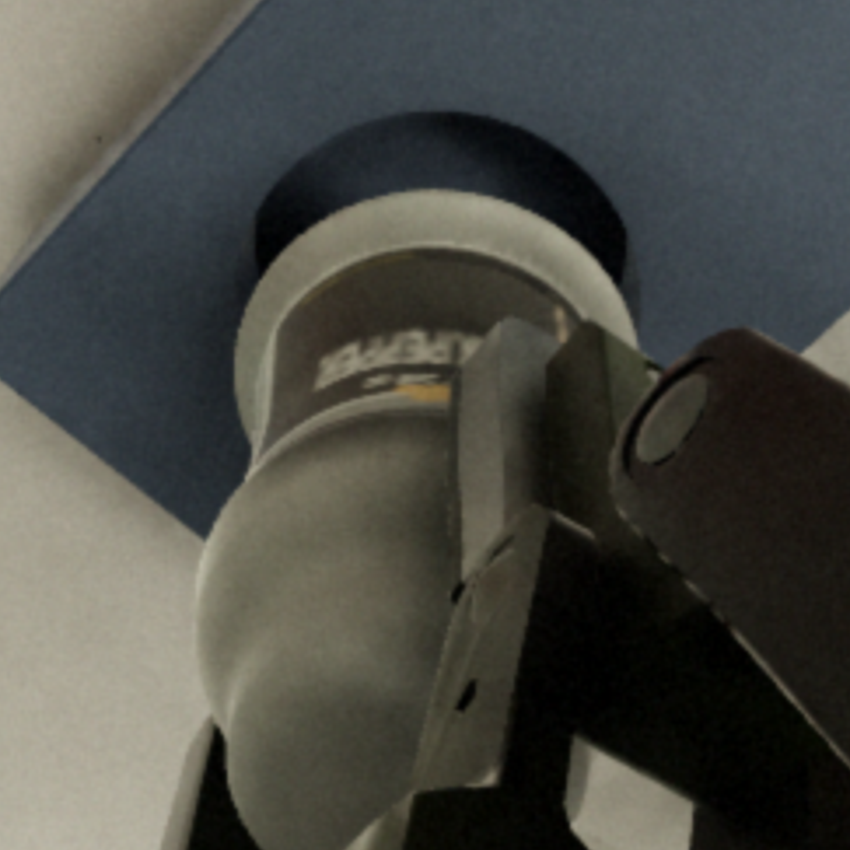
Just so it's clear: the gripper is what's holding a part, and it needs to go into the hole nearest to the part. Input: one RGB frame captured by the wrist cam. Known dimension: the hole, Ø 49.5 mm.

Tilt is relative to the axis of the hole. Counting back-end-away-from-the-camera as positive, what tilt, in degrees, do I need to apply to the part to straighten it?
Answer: -4 degrees
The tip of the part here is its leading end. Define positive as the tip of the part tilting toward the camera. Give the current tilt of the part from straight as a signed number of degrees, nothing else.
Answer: 4
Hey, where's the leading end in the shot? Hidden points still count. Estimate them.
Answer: [437, 375]
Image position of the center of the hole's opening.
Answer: [437, 309]
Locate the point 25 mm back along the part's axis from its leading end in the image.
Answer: [429, 490]
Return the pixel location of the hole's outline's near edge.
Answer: [447, 110]
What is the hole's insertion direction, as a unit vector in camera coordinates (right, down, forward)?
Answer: [-0.01, -0.39, 0.92]
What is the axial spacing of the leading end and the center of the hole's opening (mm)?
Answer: 20.0
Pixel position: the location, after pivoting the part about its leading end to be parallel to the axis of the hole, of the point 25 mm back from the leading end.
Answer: [433, 476]
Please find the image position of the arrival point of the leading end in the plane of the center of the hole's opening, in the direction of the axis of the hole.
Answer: [440, 310]
